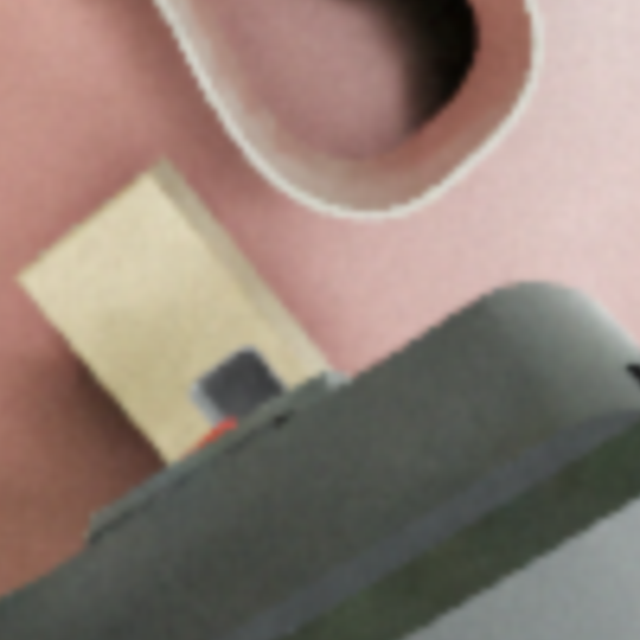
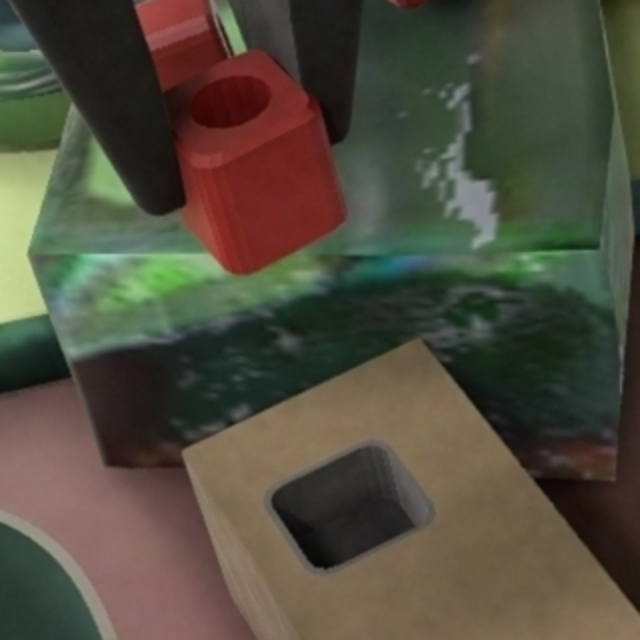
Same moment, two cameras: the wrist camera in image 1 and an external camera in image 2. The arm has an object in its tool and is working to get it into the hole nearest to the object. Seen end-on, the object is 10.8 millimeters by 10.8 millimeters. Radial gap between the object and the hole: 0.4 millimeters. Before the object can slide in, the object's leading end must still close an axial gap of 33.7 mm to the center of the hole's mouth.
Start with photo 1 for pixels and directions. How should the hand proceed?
Roll the object 3 degrees clockwise, as seen from its tail end. Then slide it straight in.
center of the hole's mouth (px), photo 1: (242, 398)
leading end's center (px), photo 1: (227, 472)
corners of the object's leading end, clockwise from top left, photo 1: (165, 468), (231, 412), (290, 476), (224, 531)
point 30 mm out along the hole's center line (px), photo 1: (228, 464)
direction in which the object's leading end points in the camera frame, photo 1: [0.02, -0.25, 0.97]
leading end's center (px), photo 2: (266, 221)
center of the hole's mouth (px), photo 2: (348, 505)
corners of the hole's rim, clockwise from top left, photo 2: (263, 494), (377, 439), (435, 517), (317, 576)
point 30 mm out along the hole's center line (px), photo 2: (278, 254)
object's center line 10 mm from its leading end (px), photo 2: (236, 122)
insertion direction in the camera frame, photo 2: [0.16, 0.69, 0.70]
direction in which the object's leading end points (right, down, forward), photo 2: [0.17, 0.69, 0.70]
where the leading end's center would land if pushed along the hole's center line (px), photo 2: (346, 507)
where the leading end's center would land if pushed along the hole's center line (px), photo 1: (243, 396)
